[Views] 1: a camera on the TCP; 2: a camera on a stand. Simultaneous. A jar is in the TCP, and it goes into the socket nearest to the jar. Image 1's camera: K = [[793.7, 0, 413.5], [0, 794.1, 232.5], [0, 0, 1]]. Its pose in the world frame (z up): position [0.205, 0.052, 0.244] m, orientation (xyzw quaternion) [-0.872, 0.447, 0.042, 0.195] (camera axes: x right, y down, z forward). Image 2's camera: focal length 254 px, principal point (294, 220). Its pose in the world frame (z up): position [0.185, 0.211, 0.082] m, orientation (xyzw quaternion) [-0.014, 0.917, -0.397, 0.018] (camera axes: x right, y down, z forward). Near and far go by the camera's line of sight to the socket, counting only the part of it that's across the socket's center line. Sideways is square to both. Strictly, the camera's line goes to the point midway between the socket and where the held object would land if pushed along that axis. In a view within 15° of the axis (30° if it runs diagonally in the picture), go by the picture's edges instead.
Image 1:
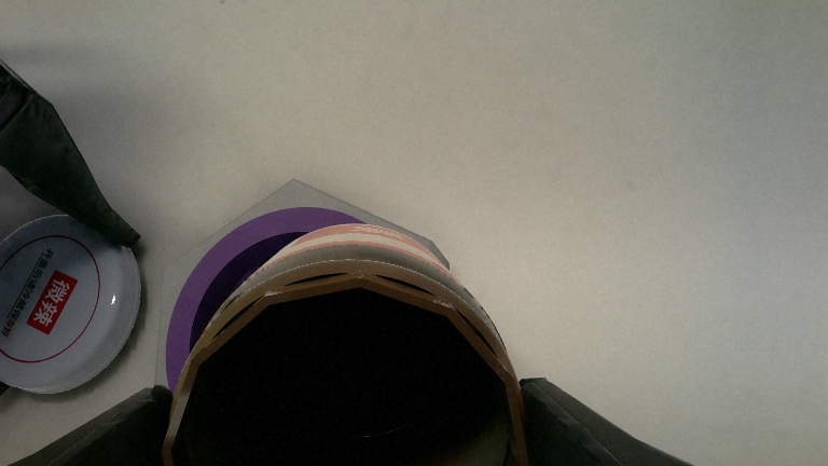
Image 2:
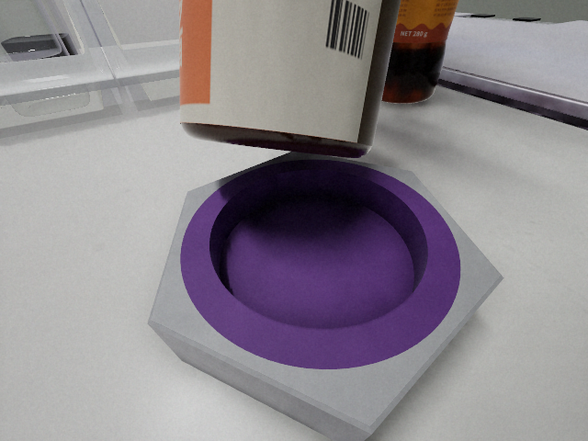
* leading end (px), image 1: (355, 336)
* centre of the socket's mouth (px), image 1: (289, 337)
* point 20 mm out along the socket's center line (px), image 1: (260, 323)
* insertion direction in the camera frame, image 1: [0.25, 0.30, 0.92]
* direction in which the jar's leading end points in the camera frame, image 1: [-0.06, -0.07, 1.00]
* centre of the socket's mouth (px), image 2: (315, 225)
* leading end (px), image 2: (278, 148)
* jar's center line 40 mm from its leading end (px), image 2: (291, 12)
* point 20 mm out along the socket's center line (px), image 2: (318, 171)
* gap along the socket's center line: 15 mm
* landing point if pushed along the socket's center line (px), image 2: (280, 184)
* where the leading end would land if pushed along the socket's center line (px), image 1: (371, 345)

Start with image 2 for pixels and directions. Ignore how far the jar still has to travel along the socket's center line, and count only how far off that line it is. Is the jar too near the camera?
No

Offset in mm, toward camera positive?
-23 mm

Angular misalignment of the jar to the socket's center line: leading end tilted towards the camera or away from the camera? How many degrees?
towards, 27°

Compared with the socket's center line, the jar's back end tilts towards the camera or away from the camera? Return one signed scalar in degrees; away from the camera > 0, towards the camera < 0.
27

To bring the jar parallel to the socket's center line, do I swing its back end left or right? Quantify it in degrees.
left, 8°

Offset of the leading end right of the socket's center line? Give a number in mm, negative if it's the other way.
-12
